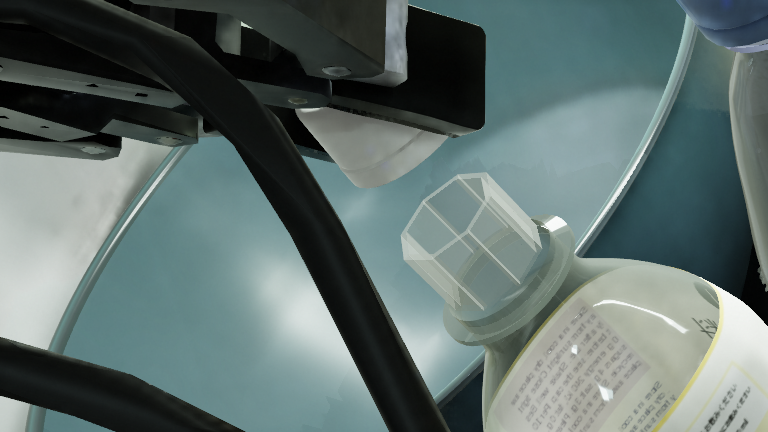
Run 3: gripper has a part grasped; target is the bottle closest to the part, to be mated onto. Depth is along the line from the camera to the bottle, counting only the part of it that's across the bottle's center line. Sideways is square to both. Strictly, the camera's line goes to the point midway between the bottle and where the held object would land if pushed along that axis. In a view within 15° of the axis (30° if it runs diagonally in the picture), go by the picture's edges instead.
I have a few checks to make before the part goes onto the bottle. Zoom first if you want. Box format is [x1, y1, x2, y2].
[280, 50, 540, 310]
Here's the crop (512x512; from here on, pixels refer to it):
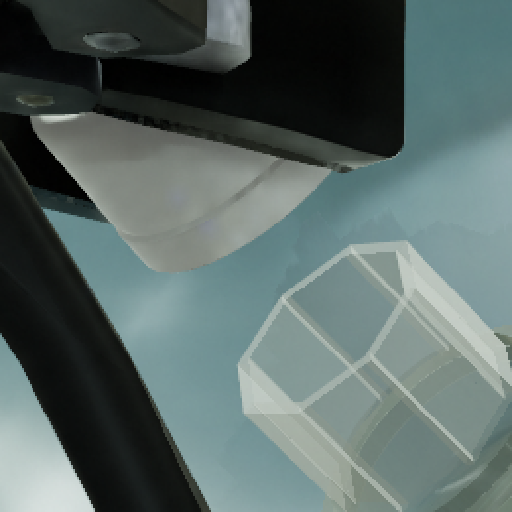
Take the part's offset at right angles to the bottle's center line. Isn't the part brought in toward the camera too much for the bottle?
No
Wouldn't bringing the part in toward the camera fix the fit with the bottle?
Yes
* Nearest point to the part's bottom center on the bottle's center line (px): [230, 231]
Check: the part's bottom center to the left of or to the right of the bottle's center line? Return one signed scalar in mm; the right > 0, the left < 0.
6.0
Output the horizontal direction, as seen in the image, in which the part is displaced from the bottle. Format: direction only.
right
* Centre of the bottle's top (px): [324, 326]
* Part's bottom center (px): [255, 170]
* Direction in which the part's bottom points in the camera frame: [0.61, 0.69, 0.39]
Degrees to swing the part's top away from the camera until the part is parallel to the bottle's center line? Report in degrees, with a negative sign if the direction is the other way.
-3
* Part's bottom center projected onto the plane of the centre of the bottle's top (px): [346, 266]
